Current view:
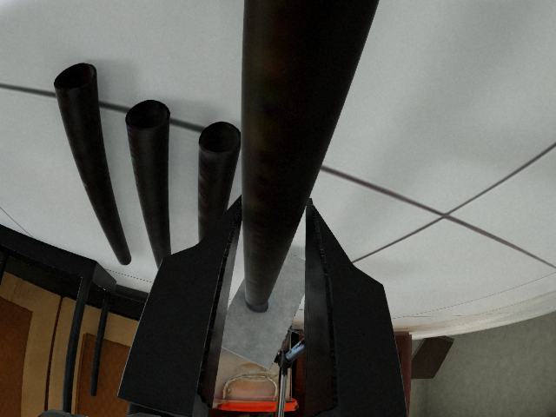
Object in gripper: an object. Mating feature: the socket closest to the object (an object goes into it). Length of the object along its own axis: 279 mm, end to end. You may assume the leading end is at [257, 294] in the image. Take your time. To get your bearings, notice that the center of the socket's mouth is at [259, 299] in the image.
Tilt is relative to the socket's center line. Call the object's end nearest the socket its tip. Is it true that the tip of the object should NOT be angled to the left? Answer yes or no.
no
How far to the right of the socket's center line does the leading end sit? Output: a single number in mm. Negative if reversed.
-2
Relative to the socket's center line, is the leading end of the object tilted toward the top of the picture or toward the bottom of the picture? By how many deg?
down, 1.0°
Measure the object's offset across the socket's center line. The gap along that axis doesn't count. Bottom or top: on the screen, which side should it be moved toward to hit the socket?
bottom
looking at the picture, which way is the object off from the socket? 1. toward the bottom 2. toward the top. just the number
2
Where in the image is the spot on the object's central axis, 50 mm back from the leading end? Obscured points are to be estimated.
[259, 278]
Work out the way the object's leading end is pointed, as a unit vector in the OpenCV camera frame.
[-0.10, 0.49, 0.87]
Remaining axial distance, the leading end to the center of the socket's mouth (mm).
Hard to tell when looking along the axis: roughly 0 to 22 mm. A look from the side would help.
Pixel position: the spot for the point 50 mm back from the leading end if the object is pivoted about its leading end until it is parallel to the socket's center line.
[265, 280]
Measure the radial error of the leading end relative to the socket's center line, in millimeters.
3 mm
